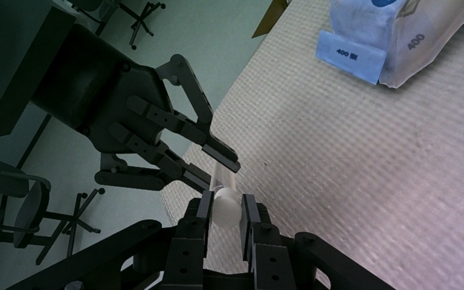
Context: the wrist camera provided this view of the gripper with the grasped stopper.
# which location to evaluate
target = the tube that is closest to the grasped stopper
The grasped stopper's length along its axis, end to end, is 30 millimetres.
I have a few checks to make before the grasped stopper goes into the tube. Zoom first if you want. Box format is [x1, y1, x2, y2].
[170, 150, 270, 250]
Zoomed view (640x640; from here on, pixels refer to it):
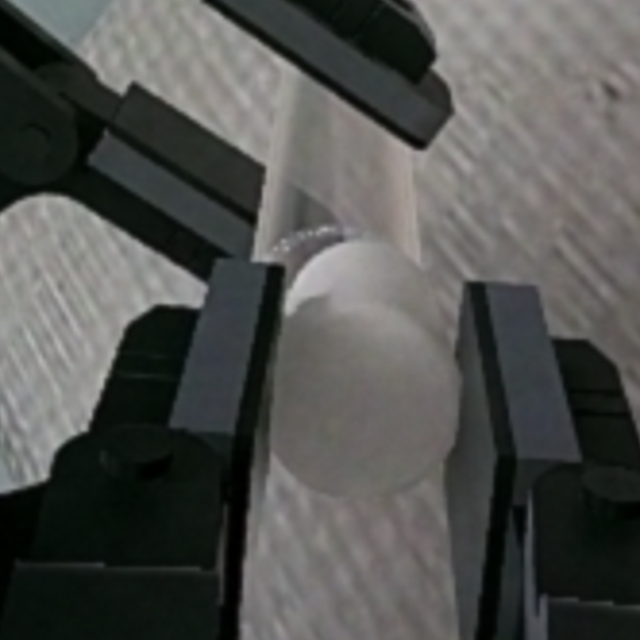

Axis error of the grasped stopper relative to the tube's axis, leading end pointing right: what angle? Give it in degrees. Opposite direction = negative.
0.1

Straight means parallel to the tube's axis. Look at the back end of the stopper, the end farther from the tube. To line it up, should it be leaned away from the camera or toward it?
Away

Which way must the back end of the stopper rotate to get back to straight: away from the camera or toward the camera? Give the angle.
Away from the camera, 5.5°

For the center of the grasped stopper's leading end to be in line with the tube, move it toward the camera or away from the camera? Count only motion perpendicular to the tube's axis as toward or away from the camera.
away
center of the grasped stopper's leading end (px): (361, 310)
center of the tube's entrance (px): (335, 313)
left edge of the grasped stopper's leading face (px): (286, 309)
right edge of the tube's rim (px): (415, 314)
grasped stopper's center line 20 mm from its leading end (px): (361, 370)
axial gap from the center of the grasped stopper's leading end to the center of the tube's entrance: 1 mm
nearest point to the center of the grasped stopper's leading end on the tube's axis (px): (334, 317)
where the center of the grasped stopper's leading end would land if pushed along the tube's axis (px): (361, 306)
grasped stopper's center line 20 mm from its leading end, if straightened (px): (361, 388)
